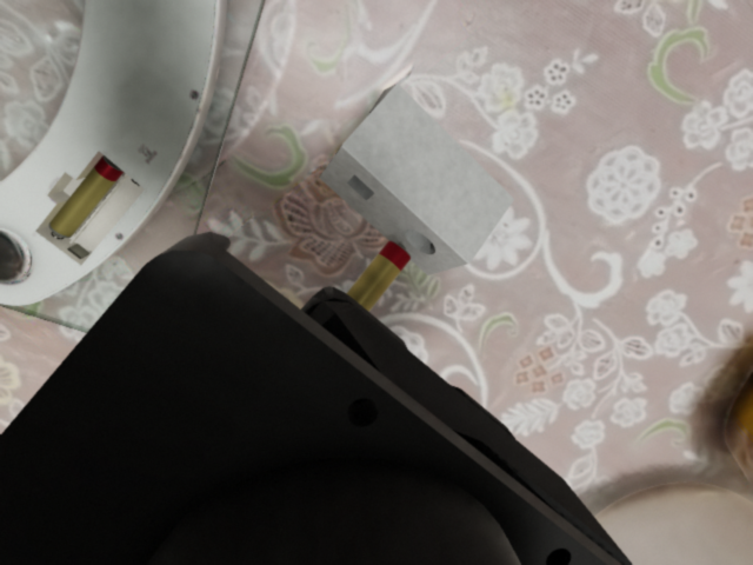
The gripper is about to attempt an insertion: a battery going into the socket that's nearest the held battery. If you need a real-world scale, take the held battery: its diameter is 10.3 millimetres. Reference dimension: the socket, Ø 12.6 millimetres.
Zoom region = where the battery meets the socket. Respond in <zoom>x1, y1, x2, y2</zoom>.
<zoom>330, 190, 460, 320</zoom>
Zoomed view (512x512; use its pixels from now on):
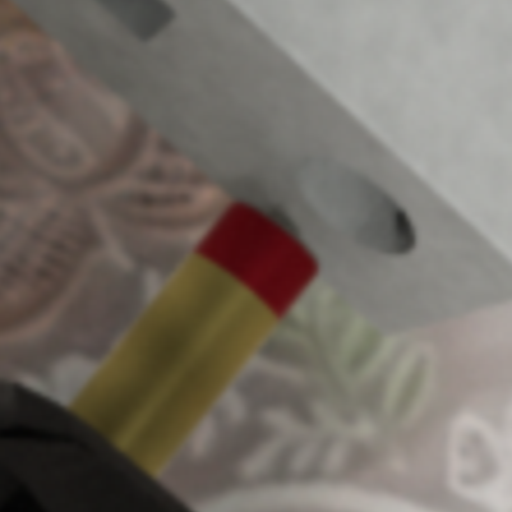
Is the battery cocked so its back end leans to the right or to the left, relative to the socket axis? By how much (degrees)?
left, 1°
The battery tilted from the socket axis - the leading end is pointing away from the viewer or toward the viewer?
toward
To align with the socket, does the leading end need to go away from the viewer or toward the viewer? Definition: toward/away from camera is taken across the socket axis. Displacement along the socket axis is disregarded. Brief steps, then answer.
Leading end at [286, 221], socket at [354, 206]
Gap along the axis ≈ 3.1 mm
Pushed straight in, it lands at [305, 196]
Its miss has a component of 21.6 px away from the viewer
Scale that way ≈ 4.64 px/mm
Offset = 21.6 / 4.64 = 4.7 mm
Final answer: toward
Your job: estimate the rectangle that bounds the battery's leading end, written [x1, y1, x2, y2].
[246, 187, 328, 254]
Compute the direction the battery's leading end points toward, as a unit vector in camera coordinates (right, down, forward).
[0.62, -0.78, 0.11]
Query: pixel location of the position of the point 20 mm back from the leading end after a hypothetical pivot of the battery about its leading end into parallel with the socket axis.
[158, 389]
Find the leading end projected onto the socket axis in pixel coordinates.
[335, 231]
